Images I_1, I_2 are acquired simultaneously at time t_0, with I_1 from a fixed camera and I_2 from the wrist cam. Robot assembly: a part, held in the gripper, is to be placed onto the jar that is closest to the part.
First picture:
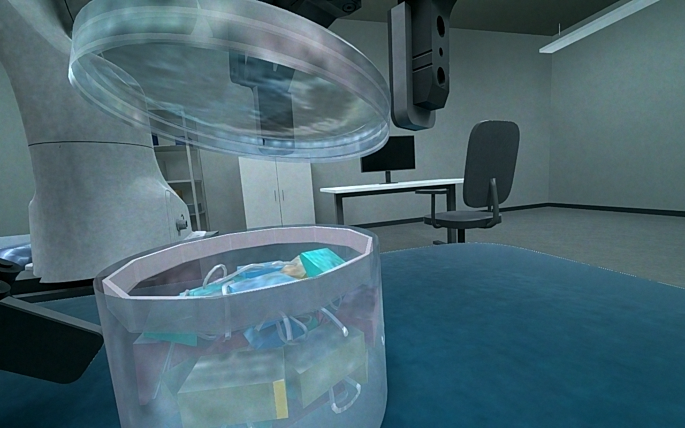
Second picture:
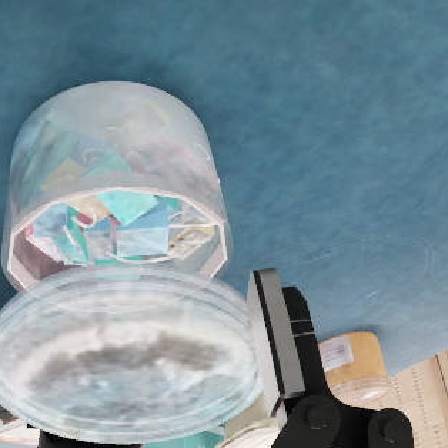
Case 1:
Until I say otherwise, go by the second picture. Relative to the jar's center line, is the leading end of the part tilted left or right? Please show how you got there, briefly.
Leading end at (127, 359)
10 mm back along its center line: (128, 383)
If it were straight, that would be at (129, 385)
The difference has a component of 1.1 px left
At about 2.8 px/mm, that's 1.1 / 2.8 = 0.4 mm
Its rear end leans asin(0.4 / 10) = 2° that way, so its leading end points right
Final answer: right
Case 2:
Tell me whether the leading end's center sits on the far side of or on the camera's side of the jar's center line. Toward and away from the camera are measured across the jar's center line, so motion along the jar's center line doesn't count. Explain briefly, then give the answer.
The second picture: leading end at (127, 359), jar at (117, 262)
The first picture: leading end at (256, 132), jar at (257, 248)
Let g be the gap along the axis, d the offset away from the second picture's camera, and s the offset to the right in the second picture
s ≈ 1.2 mm
In the second picture it looks 35.5 mm out along the axis: 0.84 g + 0.55 d = 35.5
In the first picture it looks 4.4 mm across the axis (right is positive): -0.94 d + 0.33 s = 4.4
Solving: g = 45.1 mm, d = -4.3 mm
Final answer: camera's side
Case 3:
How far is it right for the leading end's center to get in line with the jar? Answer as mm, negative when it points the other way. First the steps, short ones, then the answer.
Leading end at (127, 359), jar at (117, 262)
Gap along the axis ≈ 45.2 mm
Pushed straight on, it lands at (120, 257)
Its miss has a component of 2.9 px right
Scale that way ≈ 2.41 px/mm
Offset = 2.9 / 2.41 = 1.2 mm
Final answer: -1.2
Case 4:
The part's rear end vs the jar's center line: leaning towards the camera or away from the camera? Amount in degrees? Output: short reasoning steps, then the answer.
If it were straight, the part would be seen about 69° from end-on
It's seen about 57° from end-on
Its rear end leans 69 - 57 = 12° towards the camera, so its leading end points away from the camera
Final answer: 12 degrees towards
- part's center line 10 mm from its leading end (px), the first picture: (258, 107)
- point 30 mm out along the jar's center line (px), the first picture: (249, 172)
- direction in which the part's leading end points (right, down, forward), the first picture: [-0.07, 1.00, -0.03]
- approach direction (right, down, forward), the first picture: [0.07, 0.99, 0.13]
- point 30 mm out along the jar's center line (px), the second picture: (122, 327)
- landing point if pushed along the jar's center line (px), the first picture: (268, 246)
